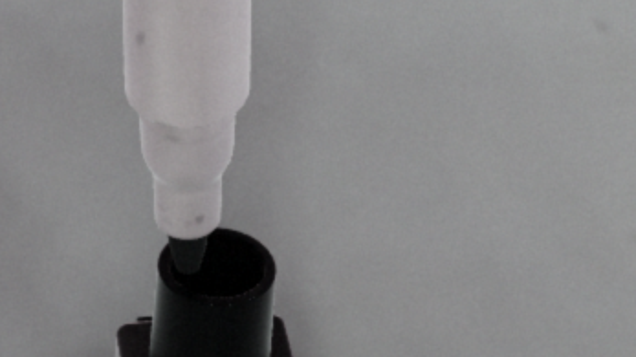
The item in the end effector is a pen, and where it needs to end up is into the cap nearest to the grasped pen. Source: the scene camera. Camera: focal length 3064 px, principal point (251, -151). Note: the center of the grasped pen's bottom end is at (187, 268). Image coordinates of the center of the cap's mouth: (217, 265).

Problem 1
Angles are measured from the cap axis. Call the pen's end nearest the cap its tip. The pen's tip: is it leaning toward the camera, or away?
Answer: away
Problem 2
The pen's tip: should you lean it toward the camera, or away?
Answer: toward
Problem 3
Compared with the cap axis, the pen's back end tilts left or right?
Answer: Left
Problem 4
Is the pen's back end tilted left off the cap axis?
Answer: Yes
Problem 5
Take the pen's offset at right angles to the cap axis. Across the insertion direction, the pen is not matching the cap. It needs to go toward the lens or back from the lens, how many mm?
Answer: Back from the lens, 2.0 mm.
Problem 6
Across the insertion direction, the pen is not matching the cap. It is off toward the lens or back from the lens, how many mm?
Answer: Toward the lens, 2.0 mm.
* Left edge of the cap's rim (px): (168, 261)
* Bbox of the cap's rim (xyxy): [169, 233, 264, 296]
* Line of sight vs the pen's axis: 46 degrees
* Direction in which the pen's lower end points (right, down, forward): [-0.01, 0.81, 0.59]
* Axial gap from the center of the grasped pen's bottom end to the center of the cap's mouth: 1.2 mm
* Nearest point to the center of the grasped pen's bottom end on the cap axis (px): (217, 253)
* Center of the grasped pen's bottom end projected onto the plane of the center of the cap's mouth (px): (187, 279)
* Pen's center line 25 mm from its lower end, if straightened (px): (207, 2)
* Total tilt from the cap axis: 5 degrees
